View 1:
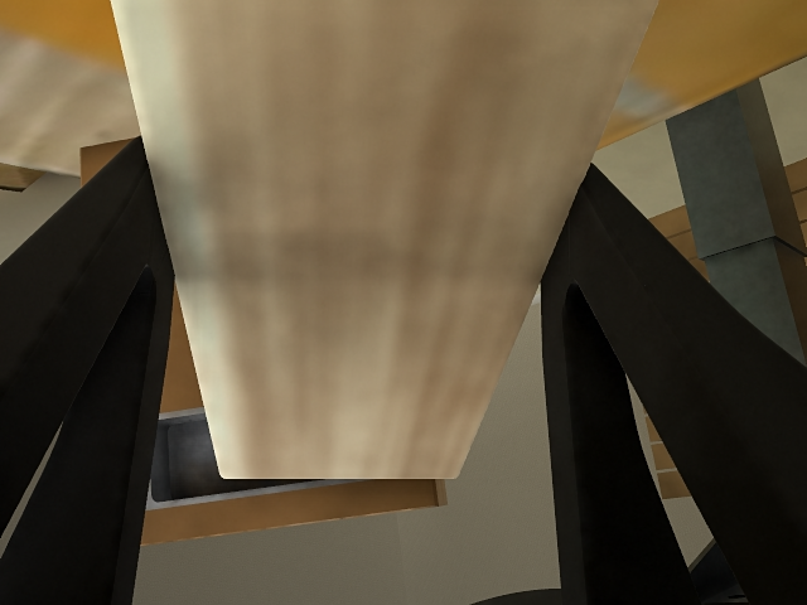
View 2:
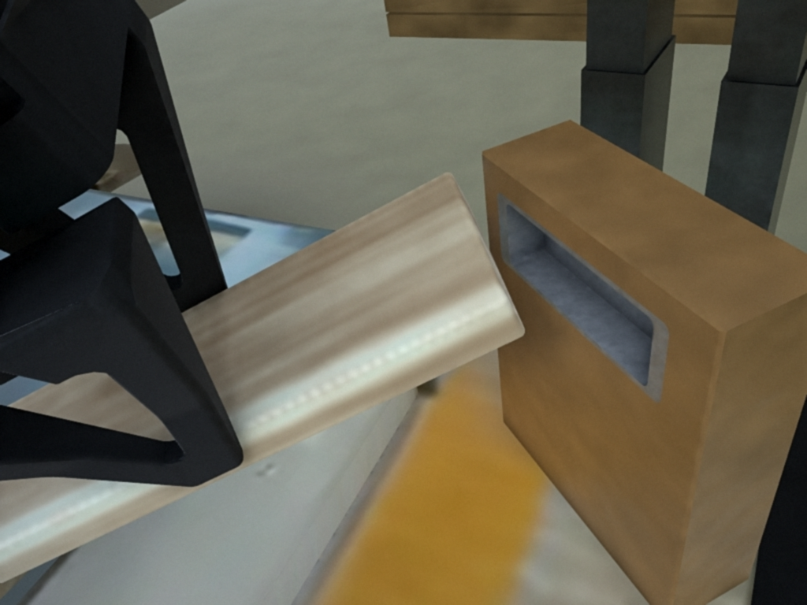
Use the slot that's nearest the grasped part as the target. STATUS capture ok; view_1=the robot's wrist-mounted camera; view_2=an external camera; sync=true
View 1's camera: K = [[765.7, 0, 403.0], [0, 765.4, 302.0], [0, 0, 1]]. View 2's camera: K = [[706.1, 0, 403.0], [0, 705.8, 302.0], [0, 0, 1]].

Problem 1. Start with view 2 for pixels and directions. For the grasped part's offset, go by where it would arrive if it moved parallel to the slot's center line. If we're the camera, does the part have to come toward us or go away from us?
toward us
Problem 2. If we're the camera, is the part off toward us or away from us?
away from us
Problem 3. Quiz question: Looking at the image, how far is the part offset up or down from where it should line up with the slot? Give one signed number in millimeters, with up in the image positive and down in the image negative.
+15.9 mm
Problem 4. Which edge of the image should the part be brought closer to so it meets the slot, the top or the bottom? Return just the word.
bottom
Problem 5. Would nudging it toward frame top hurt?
Yes
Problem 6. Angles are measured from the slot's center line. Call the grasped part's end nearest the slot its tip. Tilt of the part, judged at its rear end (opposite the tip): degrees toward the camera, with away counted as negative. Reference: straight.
-25°
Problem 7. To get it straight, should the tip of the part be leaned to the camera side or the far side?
Lean it 25° to the far side.
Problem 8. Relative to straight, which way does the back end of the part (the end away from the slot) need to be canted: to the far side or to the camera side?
Camera side
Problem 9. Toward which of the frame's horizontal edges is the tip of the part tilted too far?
Toward the top edge
